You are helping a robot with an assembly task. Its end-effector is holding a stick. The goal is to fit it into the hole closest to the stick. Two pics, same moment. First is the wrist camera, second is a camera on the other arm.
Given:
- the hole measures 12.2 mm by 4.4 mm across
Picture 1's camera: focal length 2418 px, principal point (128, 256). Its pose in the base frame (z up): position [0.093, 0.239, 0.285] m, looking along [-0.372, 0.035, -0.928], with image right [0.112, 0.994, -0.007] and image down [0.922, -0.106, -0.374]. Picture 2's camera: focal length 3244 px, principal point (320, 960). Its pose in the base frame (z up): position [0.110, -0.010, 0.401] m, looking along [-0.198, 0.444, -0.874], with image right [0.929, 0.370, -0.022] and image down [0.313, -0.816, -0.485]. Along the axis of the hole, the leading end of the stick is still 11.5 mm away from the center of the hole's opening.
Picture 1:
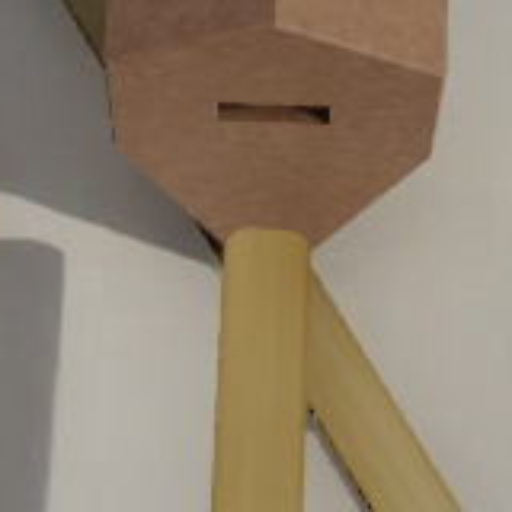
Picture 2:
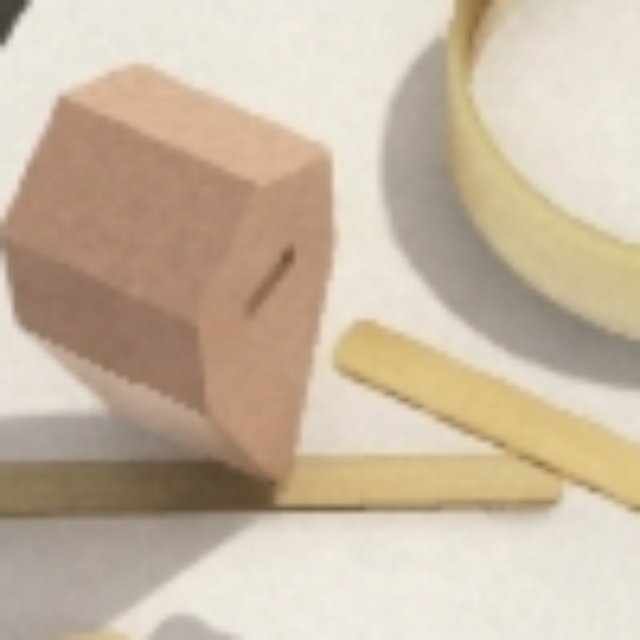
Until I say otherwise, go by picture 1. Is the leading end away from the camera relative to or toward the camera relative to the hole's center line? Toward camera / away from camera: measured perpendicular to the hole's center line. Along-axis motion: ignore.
away
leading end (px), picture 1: (268, 232)
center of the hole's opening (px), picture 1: (273, 113)
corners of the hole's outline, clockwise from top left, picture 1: (216, 102), (330, 106), (329, 124), (216, 120)
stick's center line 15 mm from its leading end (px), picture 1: (262, 364)
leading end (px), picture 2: (341, 339)
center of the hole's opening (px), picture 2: (269, 283)
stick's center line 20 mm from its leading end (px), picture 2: (464, 397)
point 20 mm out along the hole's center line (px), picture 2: (392, 340)
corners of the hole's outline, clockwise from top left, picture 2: (291, 243), (293, 263), (247, 323), (245, 303)
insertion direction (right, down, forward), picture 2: [-0.85, -0.45, 0.27]
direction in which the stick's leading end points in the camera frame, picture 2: [-0.85, -0.45, 0.27]
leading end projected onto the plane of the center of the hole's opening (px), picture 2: (271, 307)
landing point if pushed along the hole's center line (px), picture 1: (272, 134)
